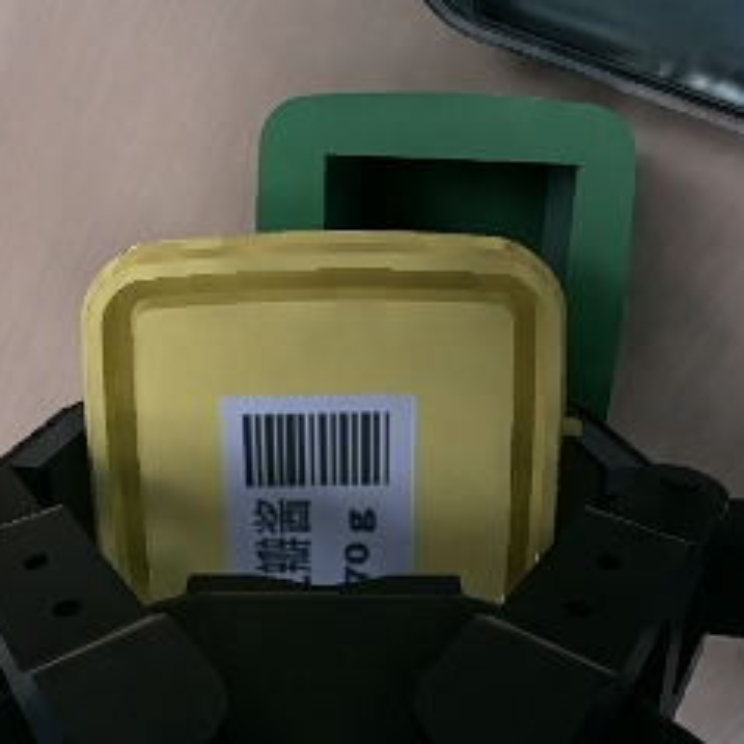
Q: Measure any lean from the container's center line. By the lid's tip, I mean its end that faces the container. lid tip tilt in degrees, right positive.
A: -10
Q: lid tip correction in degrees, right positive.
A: 10
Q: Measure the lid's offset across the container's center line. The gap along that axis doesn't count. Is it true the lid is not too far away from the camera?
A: No
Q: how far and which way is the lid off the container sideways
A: 8 mm left
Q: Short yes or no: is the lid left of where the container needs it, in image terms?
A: Yes
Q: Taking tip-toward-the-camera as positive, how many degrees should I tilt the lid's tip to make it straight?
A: 3 degrees
